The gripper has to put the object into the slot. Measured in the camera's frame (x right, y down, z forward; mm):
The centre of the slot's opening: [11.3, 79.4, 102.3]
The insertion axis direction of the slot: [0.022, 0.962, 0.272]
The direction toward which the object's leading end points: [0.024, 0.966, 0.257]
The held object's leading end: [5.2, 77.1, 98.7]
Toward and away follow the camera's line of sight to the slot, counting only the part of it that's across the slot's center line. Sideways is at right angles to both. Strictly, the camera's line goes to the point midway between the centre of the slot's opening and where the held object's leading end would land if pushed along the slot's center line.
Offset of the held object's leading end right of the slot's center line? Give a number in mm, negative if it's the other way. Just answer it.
-5.8
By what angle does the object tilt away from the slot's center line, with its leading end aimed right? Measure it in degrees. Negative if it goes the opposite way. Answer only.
0
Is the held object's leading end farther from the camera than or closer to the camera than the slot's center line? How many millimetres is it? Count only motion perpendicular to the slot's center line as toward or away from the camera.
3.3 mm closer
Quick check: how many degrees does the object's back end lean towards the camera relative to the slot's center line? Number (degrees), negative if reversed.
-1
